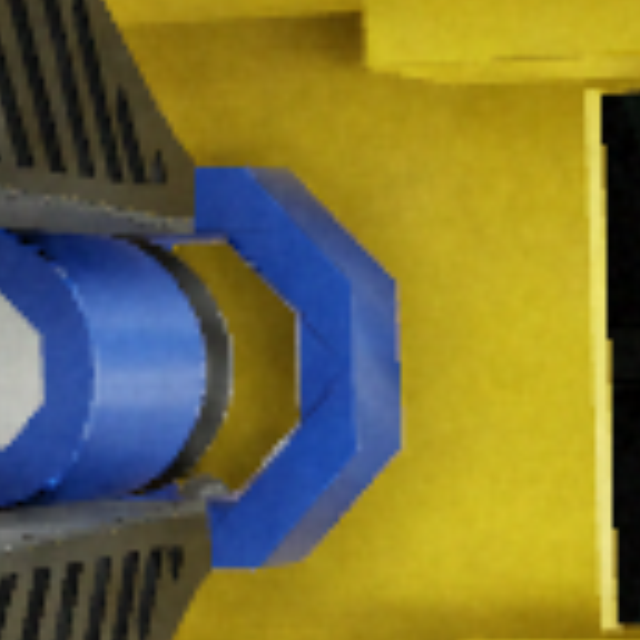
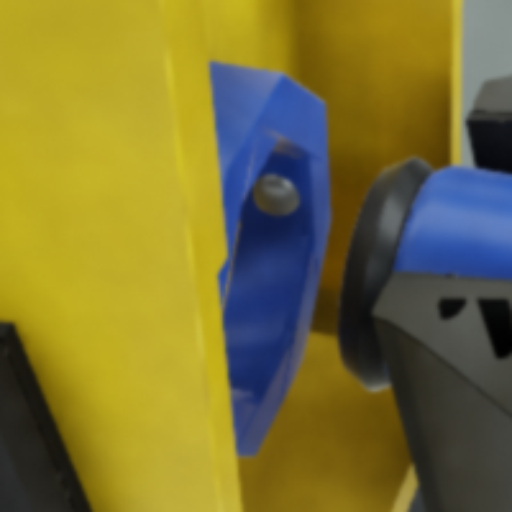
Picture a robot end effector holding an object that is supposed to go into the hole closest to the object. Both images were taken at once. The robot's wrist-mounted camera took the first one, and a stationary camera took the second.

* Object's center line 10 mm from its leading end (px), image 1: (57, 367)
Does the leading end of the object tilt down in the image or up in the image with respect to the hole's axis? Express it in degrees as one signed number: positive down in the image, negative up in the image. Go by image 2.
-1
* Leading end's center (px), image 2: (369, 270)
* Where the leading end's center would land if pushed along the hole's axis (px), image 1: (207, 361)
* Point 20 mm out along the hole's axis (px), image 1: (26, 376)
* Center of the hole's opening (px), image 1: (175, 368)
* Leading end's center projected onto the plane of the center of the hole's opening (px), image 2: (265, 251)
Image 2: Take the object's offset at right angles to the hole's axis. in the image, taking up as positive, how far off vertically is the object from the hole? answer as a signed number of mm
+2 mm
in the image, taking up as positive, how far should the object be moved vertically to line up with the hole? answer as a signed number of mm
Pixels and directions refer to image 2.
-2 mm
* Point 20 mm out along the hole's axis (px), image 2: (471, 311)
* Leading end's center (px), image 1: (136, 365)
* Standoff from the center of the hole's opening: 10 mm
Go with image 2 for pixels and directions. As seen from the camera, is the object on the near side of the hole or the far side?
near
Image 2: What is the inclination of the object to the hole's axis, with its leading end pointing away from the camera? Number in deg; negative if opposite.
0
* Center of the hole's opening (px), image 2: (269, 275)
